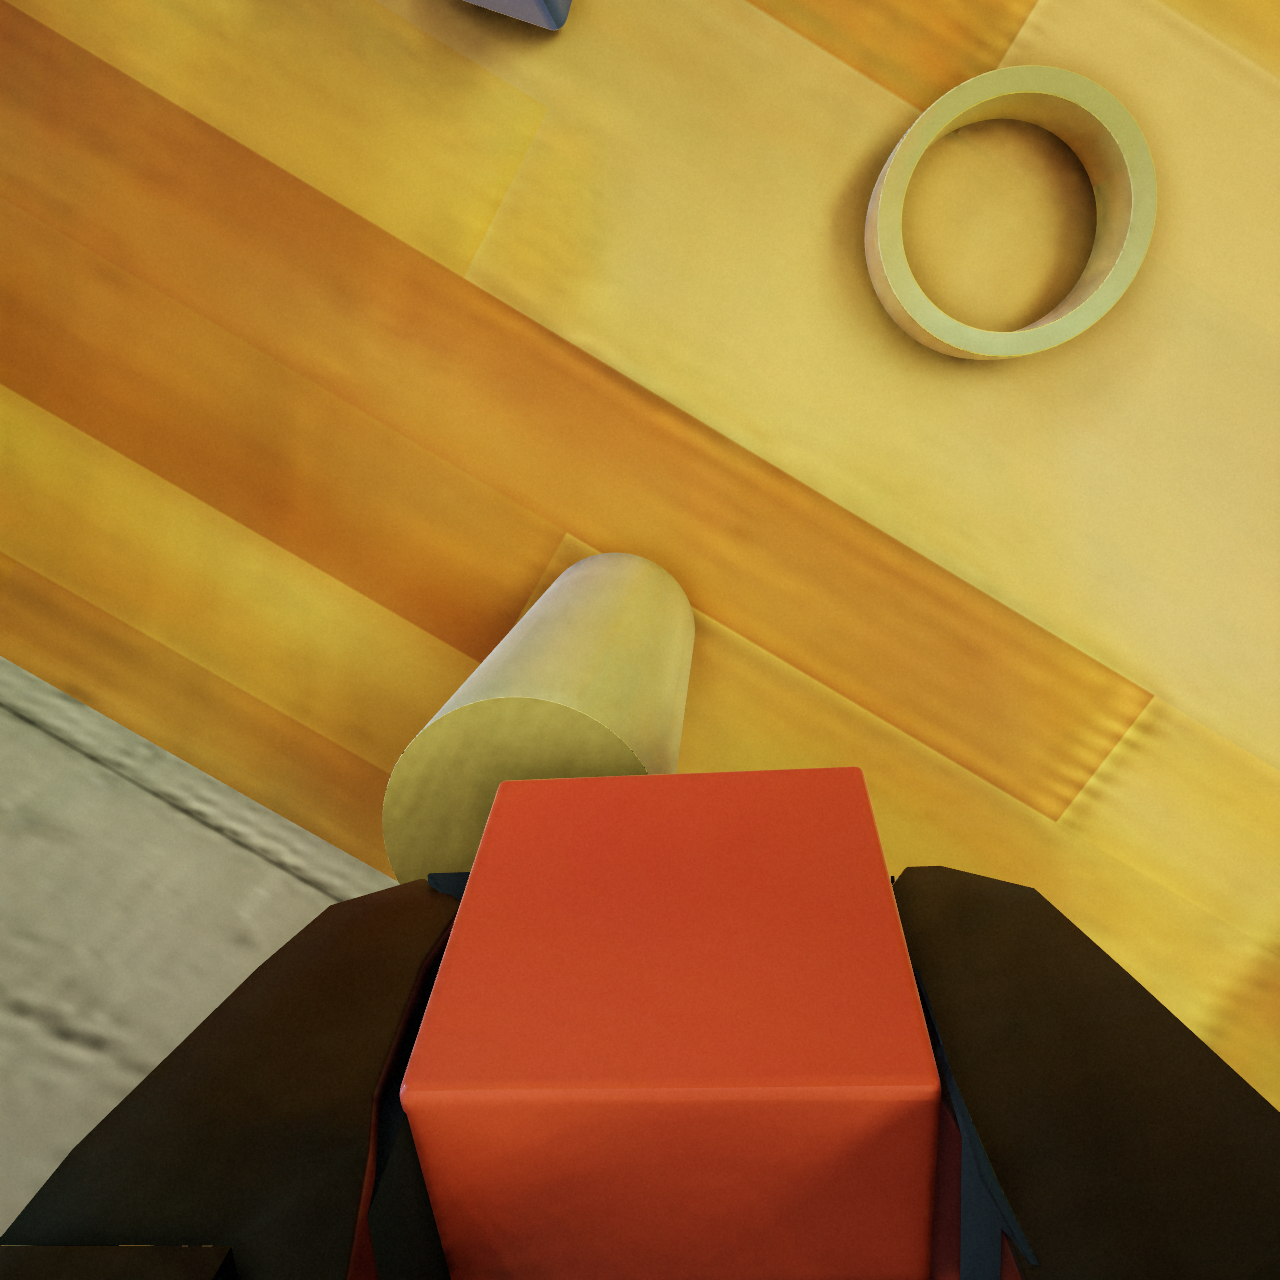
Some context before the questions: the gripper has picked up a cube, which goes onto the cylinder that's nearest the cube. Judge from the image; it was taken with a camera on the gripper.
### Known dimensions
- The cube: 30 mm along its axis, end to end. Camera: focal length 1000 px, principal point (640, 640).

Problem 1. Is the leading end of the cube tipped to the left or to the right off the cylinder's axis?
left
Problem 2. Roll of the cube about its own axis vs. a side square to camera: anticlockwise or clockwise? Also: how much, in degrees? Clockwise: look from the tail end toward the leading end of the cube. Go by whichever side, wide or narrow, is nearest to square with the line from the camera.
5° anticlockwise
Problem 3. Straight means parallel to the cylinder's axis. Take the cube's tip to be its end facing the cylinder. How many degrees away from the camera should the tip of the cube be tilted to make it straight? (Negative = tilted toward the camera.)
11°
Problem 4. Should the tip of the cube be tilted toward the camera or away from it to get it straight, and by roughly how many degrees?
Away from the camera, 11°
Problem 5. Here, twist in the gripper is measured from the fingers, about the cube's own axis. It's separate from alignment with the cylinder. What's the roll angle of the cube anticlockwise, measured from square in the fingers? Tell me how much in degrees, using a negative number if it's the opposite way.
0
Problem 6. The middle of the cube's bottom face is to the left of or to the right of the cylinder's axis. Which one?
right
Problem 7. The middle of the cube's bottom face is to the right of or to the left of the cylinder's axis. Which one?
right
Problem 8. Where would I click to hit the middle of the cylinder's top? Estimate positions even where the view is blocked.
(522, 834)
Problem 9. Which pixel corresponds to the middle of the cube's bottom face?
(690, 914)
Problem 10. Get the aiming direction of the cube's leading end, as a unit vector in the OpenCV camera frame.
[0.06, -0.43, 0.90]
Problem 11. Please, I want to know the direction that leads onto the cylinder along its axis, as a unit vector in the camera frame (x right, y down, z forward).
[0.09, -0.24, 0.97]
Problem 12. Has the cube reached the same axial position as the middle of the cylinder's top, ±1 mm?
no
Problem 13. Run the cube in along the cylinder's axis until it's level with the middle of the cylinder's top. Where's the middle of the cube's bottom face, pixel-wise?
(695, 843)
